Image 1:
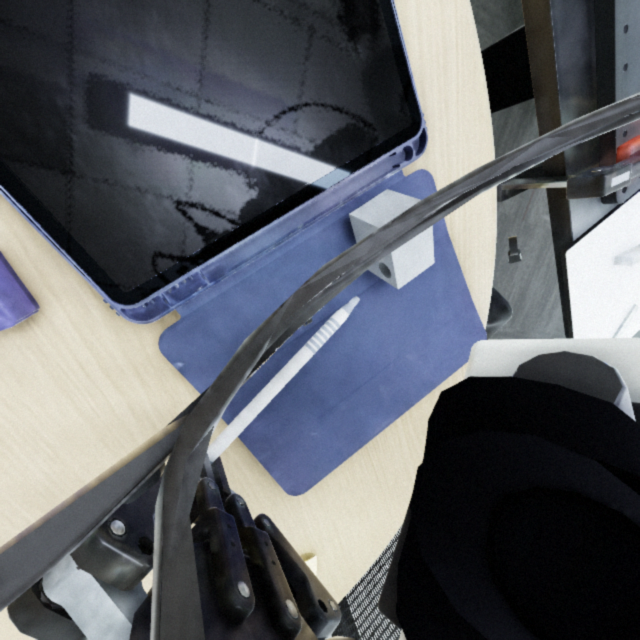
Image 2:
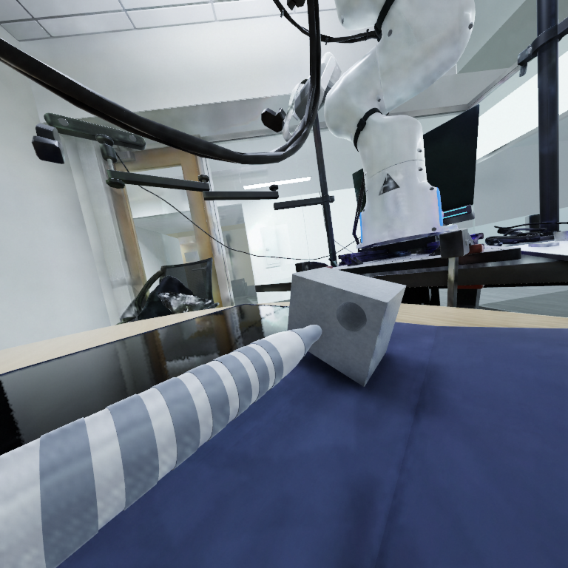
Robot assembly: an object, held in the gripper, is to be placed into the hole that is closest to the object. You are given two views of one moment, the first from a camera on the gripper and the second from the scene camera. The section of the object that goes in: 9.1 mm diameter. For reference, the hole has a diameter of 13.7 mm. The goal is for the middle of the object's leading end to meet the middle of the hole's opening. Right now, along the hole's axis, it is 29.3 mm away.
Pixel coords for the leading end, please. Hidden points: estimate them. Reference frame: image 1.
(358, 297)
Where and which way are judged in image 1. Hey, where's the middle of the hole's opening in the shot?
(384, 270)
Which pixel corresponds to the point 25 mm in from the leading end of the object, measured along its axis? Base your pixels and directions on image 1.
(334, 322)
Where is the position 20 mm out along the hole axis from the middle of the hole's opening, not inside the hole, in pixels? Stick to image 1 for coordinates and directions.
(363, 285)
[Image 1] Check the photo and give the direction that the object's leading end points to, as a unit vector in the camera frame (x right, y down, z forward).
[0.68, -0.71, 0.18]
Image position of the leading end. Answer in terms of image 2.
(317, 330)
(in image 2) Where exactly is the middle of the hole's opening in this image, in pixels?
(350, 316)
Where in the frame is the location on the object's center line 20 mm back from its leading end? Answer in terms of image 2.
(278, 354)
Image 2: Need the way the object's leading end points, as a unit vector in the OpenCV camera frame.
[0.59, -0.05, 0.81]
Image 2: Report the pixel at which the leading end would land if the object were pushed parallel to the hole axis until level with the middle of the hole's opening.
(354, 305)
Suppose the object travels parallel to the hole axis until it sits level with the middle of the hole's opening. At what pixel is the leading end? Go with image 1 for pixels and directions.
(390, 274)
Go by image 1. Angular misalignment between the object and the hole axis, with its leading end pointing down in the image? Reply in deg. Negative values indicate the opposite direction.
-11
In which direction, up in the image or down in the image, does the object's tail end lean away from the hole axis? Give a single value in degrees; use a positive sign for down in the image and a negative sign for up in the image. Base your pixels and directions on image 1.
11
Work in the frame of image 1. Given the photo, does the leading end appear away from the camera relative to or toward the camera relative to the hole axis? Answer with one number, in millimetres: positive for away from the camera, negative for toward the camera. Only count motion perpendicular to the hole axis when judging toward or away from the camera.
-3.4
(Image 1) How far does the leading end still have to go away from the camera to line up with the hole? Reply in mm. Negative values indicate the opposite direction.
3.4
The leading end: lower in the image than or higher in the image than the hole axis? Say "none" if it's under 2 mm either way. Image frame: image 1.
lower
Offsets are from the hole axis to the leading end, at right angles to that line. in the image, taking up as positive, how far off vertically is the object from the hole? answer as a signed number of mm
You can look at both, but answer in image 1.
-4.6 mm
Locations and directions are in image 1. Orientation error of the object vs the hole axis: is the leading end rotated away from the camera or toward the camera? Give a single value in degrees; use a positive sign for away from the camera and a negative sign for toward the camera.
2
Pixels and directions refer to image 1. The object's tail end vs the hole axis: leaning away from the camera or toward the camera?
toward
